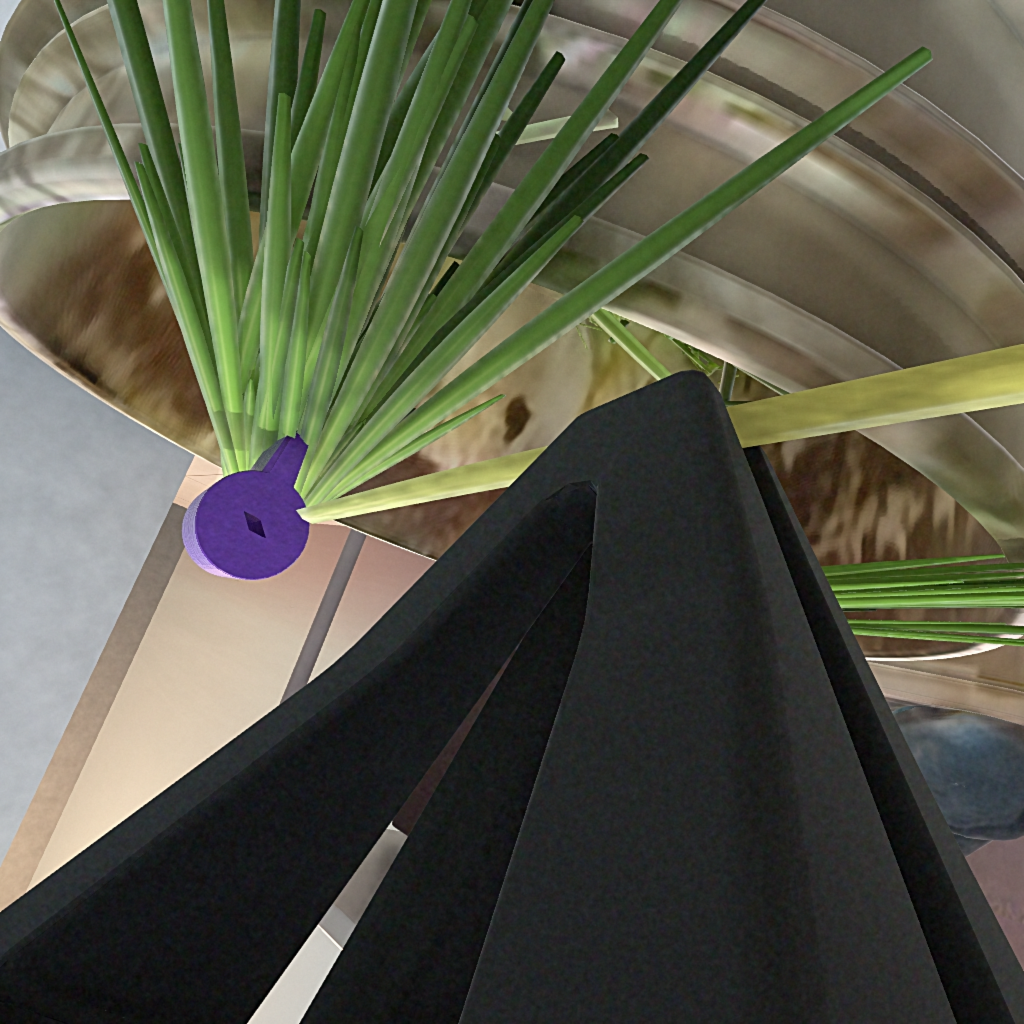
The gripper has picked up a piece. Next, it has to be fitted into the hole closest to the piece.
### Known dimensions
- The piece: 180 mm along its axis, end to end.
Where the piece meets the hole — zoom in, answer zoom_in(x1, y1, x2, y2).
zoom_in(200, 440, 380, 620)
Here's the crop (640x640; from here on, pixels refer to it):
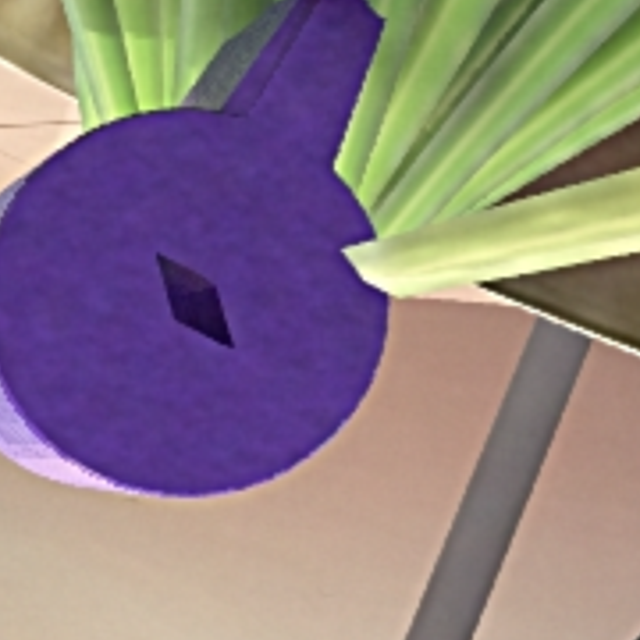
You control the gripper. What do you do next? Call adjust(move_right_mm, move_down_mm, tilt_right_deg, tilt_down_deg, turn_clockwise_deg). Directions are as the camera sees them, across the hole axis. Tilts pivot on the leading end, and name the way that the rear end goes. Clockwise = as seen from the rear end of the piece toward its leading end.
adjust(-3.1, 0.0, -10, 1, 0)
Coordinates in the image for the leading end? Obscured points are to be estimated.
(364, 274)
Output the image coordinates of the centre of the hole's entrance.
(194, 301)
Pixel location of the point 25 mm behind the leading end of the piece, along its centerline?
(586, 234)
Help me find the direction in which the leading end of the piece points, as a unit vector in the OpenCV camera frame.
[-0.63, 0.08, 0.77]
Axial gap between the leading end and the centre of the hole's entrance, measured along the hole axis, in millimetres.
Unclear when looking along the axis: about 19 to 38 mm. A side view would settle it.
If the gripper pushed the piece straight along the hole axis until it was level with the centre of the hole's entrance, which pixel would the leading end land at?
(245, 302)
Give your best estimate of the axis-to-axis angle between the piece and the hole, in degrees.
10°
